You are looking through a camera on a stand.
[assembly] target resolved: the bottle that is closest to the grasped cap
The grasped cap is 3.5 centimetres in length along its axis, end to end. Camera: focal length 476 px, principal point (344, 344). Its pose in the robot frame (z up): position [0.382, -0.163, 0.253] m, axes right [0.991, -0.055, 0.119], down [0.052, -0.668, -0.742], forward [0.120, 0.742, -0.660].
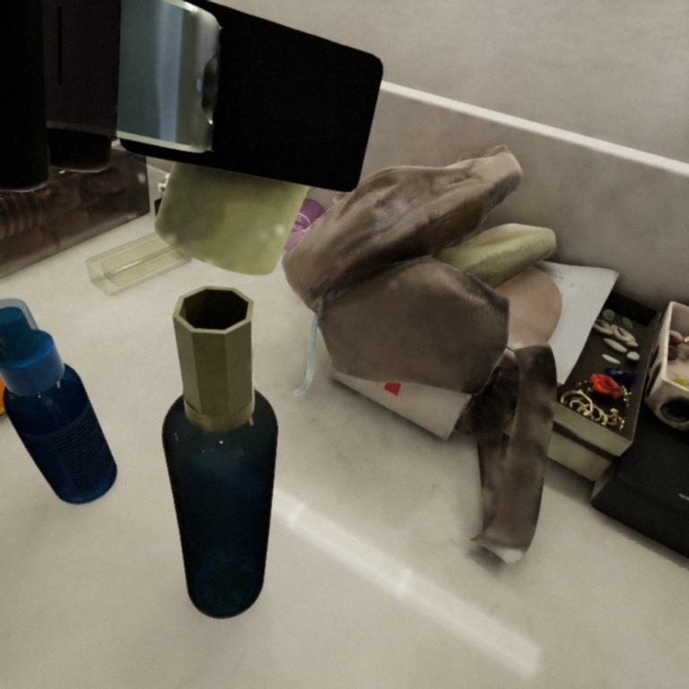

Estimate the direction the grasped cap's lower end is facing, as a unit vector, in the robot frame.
[-0.31, -0.32, -0.89]

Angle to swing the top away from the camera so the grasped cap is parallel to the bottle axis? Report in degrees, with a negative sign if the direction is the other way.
-16

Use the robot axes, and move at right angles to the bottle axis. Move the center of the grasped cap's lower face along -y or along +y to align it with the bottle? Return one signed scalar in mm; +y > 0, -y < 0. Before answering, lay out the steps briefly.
Move right ≈ -1.1 mm, along [0.98, 0.18, 0.00]
Move farther from the camera ≈ 12.3 mm, along [-0.18, 0.98, 0.00]
y: -1.1 × 0.18 + 12.3 × 0.98 = 11.9 mm
=> +11.9

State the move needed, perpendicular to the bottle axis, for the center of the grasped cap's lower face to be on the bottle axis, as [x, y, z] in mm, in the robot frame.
[-3.3, 11.9, 0.0]

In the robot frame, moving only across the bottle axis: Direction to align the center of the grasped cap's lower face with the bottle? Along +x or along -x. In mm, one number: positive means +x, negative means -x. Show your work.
Move right ≈ -1.1 mm, along [0.98, 0.18, 0.00]
Move farther from the camera ≈ 12.3 mm, along [-0.18, 0.98, 0.00]
x: -1.1 × 0.98 + 12.3 × -0.18 = -3.3 mm
=> -3.3

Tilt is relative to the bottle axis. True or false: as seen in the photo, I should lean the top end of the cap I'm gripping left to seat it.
True

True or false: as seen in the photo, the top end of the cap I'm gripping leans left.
False

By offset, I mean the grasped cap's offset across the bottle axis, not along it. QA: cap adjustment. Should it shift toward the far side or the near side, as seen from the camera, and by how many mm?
Far side, 12.3 mm

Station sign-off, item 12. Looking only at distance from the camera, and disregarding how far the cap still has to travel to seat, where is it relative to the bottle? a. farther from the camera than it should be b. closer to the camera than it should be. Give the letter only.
b

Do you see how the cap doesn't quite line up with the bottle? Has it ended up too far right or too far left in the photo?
It's ended up too far right.

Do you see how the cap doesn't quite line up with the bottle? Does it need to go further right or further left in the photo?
It needs to go further left.

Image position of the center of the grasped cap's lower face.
(215, 251)

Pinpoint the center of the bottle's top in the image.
(214, 308)

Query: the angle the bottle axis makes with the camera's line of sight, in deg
52

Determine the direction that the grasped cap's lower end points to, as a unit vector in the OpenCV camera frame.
[-0.40, 0.86, 0.31]

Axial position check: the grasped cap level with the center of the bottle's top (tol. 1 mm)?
No

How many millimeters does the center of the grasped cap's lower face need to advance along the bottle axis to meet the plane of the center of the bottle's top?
24.3 mm

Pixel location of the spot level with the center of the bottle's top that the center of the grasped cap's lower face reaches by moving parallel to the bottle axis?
(221, 339)
